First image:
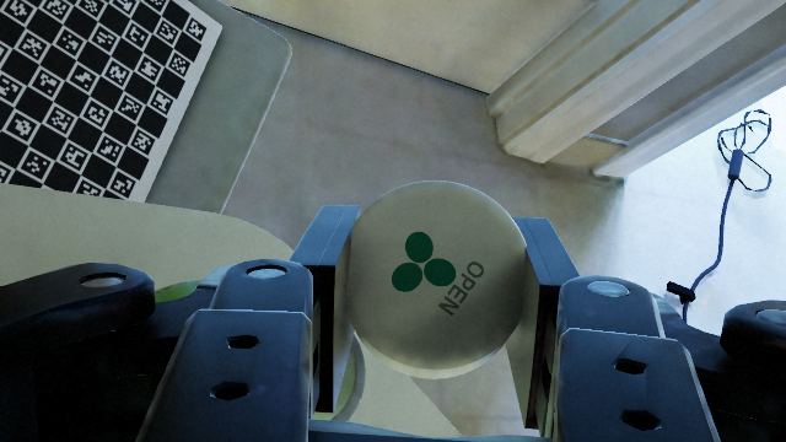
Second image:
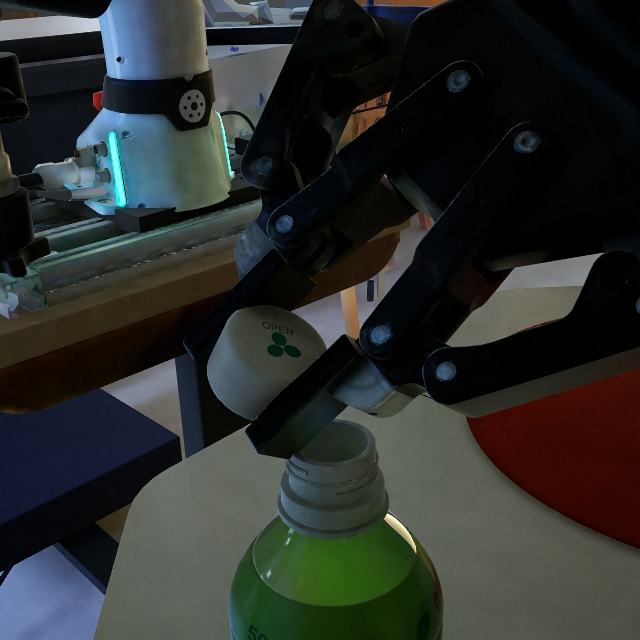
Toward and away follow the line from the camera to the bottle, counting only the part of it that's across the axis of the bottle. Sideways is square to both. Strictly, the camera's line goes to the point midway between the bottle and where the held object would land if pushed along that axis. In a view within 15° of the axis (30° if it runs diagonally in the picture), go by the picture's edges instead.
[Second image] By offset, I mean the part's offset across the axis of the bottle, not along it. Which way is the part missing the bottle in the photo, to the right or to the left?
It's missing it to the left.
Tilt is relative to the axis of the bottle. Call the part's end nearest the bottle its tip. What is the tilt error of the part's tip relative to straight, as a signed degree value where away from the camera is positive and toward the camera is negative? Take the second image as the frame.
+18°
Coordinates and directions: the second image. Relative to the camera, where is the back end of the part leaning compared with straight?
Toward the camera
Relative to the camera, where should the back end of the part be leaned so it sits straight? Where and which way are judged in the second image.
Away from the camera
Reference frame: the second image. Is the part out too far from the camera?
Yes
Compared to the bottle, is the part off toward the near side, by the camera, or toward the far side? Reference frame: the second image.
Toward the far side, 5.4 mm.
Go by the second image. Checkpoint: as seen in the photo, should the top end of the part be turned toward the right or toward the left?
left
